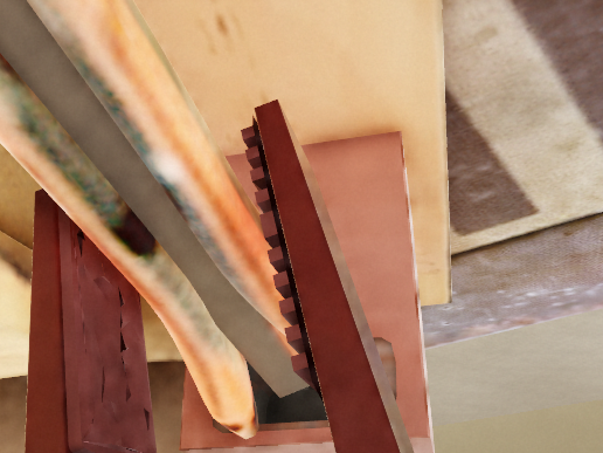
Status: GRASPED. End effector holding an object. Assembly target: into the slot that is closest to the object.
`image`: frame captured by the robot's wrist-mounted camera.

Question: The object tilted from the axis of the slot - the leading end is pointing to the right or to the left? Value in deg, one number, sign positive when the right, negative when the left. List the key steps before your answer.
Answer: Leading end at (298, 382)
50 mm back along its center line: (222, 279)
If it were straight, that would be at (239, 310)
The difference has a component of 20.3 px to the left
At about 5.06 px/mm, that's 20.3 / 5.06 = 4.0 mm
Its rear end leans asin(4.0 / 50) = 5° that way, so its leading end points to the right
Answer: 5
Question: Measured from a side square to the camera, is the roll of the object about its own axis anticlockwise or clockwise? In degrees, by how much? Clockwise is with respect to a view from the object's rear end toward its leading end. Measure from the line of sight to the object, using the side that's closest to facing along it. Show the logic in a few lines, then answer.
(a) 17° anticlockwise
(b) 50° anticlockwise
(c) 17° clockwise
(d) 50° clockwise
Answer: Across its leading end, its midline runs from (232, 410) to (366, 354)
Square to the camera, that would run from (239, 428) to (356, 338)
So it's rolled about 17° clockwise
Answer: c
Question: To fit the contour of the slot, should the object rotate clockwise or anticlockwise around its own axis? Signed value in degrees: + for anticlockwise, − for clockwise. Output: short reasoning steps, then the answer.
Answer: Across its leading end, its midline runs from (232, 410) to (366, 354)
Matched to the slot, that would run from (230, 389) to (371, 375)
So it's rolled about 18° anticlockwise
Answer: -18
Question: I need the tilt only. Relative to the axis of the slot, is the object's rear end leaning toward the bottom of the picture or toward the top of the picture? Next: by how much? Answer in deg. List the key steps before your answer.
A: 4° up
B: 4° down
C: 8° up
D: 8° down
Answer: Leading end at (298, 382)
50 mm back along its center line: (222, 279)
If it were straight, that would be at (239, 310)
The difference has a component of 34.7 px toward the top of the picture
At about 4.86 px/mm, that's 34.7 / 4.86 = 7.1 mm
Its rear end leans asin(7.1 / 50) = 8° that way, so its leading end points toward the bottom of the picture
Answer: C
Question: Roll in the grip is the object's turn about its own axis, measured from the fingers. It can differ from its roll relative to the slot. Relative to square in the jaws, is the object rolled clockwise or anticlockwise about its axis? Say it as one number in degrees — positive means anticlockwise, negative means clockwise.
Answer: 7
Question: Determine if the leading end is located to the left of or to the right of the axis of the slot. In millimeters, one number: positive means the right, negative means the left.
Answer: -0.3
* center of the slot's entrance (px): (301, 385)
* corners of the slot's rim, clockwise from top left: (227, 356), (378, 343), (383, 416), (224, 426)
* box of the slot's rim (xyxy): [224, 343, 383, 426]
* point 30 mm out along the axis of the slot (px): (271, 348)
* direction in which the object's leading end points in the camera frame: [0.29, 0.54, 0.79]
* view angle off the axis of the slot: 20°
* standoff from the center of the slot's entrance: 2.1 mm
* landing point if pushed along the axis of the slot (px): (300, 385)
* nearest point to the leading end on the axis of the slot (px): (300, 382)
